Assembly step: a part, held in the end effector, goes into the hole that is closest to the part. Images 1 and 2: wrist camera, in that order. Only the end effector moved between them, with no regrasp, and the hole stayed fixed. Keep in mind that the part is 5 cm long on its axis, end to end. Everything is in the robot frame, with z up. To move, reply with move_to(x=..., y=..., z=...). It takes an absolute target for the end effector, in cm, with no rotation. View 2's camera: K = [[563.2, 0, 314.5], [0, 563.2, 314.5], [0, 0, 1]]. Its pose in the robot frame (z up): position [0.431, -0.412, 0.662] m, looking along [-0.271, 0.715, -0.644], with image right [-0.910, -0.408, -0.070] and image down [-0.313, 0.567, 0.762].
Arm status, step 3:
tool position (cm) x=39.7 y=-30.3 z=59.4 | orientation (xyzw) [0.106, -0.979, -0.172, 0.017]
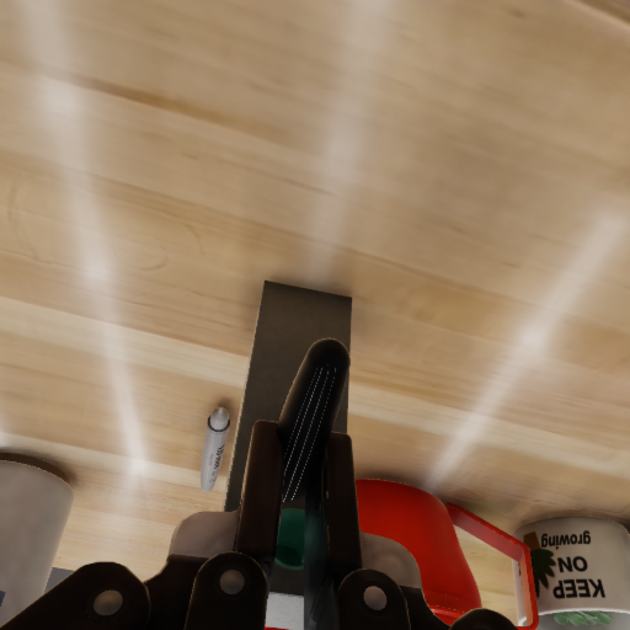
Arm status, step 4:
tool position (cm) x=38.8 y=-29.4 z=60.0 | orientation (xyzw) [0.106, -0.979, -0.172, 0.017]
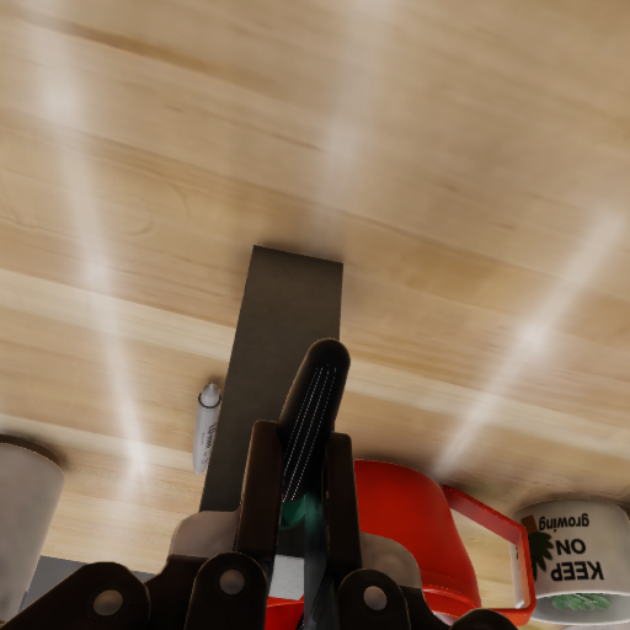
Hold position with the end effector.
move_to(x=38.8, y=-29.4, z=60.0)
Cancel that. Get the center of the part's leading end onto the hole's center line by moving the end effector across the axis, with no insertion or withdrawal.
move_to(x=38.8, y=-29.4, z=60.0)
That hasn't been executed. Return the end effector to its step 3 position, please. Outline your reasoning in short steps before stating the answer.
Now at x=38.8 y=-29.4 z=60.0
Move by x=0.9 y=-0.9 z=-0.6
x: 38.8 + 0.9 = 39.7
y: -29.4 - 0.9 = -30.3
z: 60.0 - 0.6 = 59.4
Final answer: move_to(x=39.7, y=-30.3, z=59.4)
